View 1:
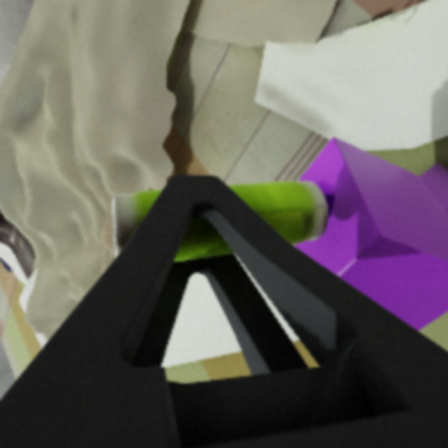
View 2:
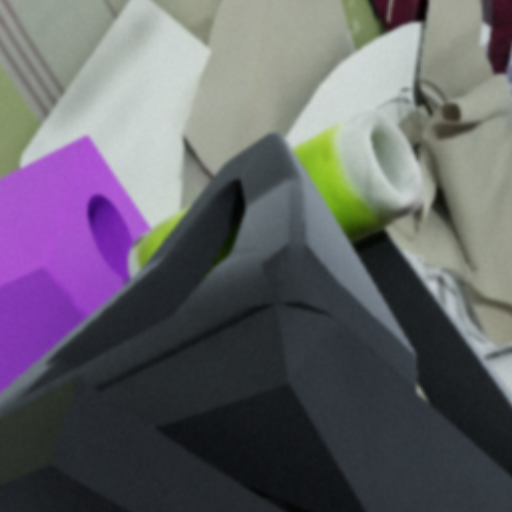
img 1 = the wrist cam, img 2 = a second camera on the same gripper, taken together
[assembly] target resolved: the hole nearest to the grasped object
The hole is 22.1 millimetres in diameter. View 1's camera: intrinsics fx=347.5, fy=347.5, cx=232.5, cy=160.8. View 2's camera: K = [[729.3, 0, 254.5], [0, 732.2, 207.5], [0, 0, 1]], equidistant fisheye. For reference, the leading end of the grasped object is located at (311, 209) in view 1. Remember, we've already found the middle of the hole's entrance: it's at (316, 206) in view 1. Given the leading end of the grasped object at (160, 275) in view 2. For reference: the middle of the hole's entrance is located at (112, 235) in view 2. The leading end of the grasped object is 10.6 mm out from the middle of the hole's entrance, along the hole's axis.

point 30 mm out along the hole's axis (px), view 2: (220, 188)
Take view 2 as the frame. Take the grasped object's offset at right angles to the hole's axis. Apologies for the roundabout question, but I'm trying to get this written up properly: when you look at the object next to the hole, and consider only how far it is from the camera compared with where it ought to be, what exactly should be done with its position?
Move it farther from the camera
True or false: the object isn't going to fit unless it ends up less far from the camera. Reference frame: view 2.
False
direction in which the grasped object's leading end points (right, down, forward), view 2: [-0.73, 0.37, 0.58]
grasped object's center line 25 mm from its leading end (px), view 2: (236, 237)
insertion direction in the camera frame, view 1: [0.89, 0.35, 0.28]
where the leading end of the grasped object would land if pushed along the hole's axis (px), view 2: (121, 291)
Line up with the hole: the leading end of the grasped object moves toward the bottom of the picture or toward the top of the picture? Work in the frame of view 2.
up
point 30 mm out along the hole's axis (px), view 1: (250, 180)
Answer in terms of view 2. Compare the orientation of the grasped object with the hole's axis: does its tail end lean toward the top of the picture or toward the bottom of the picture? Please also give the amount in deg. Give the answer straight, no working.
4 degrees up
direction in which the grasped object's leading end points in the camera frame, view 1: [0.93, -0.04, 0.37]
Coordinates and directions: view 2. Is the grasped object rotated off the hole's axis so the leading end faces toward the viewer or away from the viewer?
away
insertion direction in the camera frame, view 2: [-0.90, 0.38, 0.21]
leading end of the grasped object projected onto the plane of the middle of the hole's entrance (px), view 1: (336, 219)
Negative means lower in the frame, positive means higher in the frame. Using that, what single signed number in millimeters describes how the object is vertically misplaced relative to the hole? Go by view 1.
-2 mm
